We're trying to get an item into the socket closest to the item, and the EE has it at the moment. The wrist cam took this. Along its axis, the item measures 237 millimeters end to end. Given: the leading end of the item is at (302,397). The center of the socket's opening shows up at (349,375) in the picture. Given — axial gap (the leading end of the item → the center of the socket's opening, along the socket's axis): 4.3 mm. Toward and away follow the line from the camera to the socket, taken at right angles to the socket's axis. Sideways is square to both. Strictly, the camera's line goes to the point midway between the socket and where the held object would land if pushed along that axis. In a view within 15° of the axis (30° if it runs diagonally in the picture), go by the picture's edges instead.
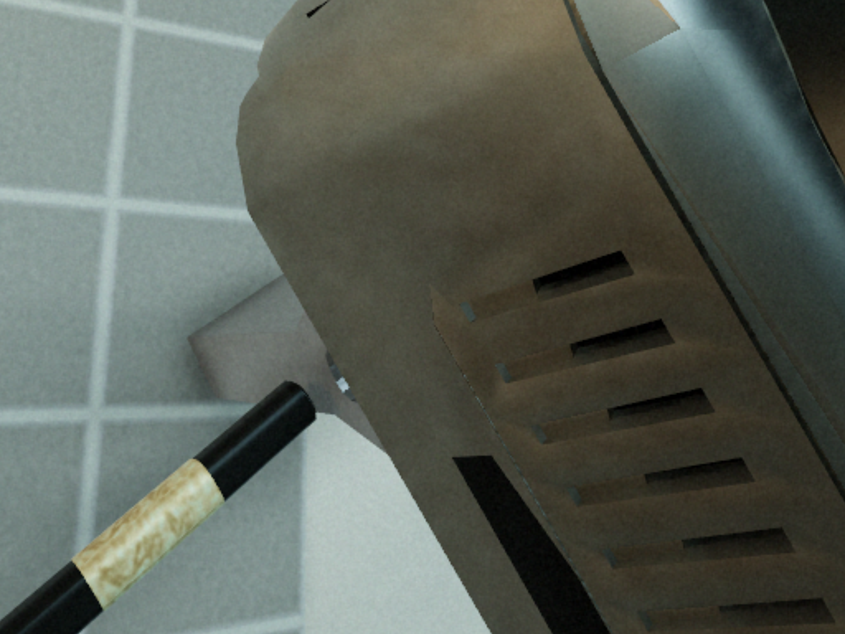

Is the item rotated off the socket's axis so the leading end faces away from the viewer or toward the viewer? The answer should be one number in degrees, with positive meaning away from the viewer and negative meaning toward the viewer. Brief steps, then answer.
Leading end at (302,397)
30 mm back along its center line: (144,535)
If it were straight, that would be at (141,522)
The difference has a component of 4.7 px away from the viewer
At about 1.65 px/mm, that's 4.7 / 1.65 = 2.8 mm
Its tail end leans asin(2.8 / 30) = 5° that way, so its leading end points toward the viewer
Answer: -5
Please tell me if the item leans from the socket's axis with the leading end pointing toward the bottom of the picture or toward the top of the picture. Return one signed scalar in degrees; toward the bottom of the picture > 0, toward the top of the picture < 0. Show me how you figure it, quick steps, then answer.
Leading end at (302,397)
30 mm back along its center line: (144,535)
If it were straight, that would be at (141,522)
The difference has a component of 11.8 px toward the bottom of the picture
At about 7.56 px/mm, that's 11.8 / 7.56 = 1.6 mm
Its tail end leans asin(1.6 / 30) = 3° that way, so its leading end points toward the top of the picture
Answer: -3
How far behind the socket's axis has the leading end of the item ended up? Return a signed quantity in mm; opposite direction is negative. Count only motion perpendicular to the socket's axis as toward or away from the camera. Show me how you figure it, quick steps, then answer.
Leading end at (302,397), socket at (349,375)
Gap along the axis ≈ 4.3 mm
Pushed straight in, it lands at (322,382)
Its miss has a component of 25.5 px away from the viewer
Scale that way ≈ 2.8 px/mm
Offset = 25.5 / 2.8 = 9.1 mm
Answer: 9.1
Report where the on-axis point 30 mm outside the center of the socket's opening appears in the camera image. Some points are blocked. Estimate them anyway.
(187,503)
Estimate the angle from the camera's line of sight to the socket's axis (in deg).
64 degrees
